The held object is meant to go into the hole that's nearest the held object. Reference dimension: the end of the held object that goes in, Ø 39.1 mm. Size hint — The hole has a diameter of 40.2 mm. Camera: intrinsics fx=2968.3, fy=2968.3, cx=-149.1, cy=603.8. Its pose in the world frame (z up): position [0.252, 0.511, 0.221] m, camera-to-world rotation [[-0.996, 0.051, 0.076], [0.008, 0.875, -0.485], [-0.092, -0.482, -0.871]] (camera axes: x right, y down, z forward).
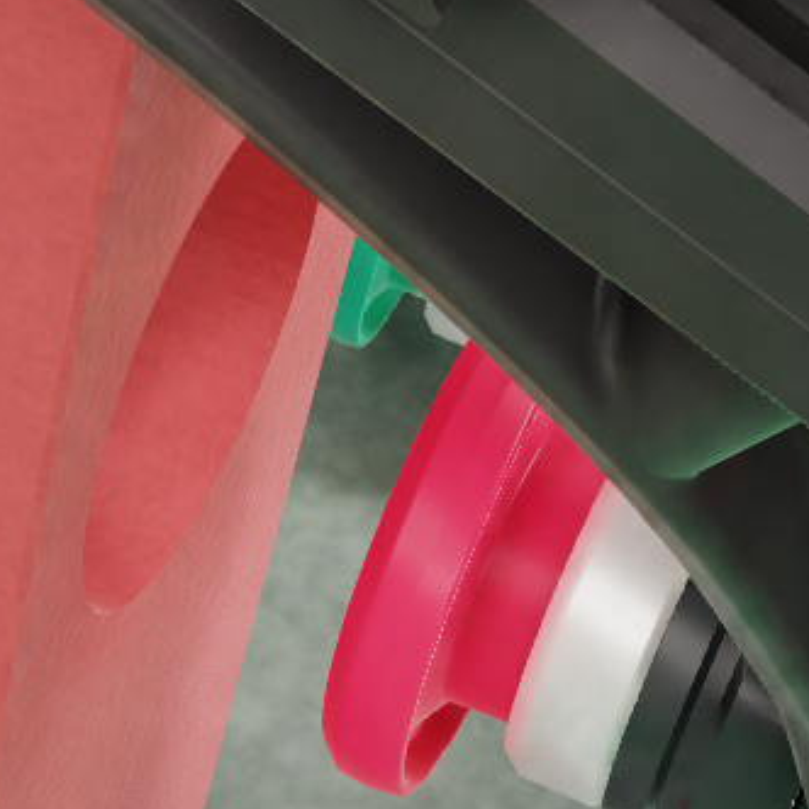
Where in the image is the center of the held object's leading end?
[408, 505]

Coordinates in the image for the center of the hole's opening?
[208, 355]

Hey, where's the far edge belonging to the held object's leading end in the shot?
[444, 516]

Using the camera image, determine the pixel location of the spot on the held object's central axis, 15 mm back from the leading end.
[608, 586]

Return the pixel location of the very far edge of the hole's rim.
[262, 379]

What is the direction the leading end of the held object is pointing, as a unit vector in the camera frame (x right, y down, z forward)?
[-0.87, -0.39, 0.31]

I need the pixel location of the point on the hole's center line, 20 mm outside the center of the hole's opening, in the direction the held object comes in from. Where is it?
[470, 457]

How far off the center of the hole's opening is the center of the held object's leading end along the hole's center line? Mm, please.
16.8 mm

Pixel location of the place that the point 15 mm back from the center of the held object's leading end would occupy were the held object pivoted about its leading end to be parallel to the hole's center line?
[608, 585]

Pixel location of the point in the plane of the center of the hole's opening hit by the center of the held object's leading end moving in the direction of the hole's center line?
[194, 419]

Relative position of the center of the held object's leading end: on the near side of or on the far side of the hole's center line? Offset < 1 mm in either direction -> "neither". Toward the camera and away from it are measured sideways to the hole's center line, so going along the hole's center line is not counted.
Far side

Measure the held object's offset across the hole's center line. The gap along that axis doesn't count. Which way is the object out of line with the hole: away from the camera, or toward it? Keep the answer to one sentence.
It is out of line away from the camera.

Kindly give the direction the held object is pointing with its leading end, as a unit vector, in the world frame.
[0.87, -0.50, -0.01]

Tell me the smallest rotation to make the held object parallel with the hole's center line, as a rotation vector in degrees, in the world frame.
[0, 0, 1]

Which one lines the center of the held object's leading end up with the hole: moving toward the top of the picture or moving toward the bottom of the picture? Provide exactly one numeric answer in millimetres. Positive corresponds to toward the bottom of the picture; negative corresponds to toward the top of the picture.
-4.7

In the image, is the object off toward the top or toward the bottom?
Bottom

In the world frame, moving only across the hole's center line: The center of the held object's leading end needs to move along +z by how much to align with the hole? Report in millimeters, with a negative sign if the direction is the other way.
5.3

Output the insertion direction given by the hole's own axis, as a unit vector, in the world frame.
[0.87, -0.49, 0.00]

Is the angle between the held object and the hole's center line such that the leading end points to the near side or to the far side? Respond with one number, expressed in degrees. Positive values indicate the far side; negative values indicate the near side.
1

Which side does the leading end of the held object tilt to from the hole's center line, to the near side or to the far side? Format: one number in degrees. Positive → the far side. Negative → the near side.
1
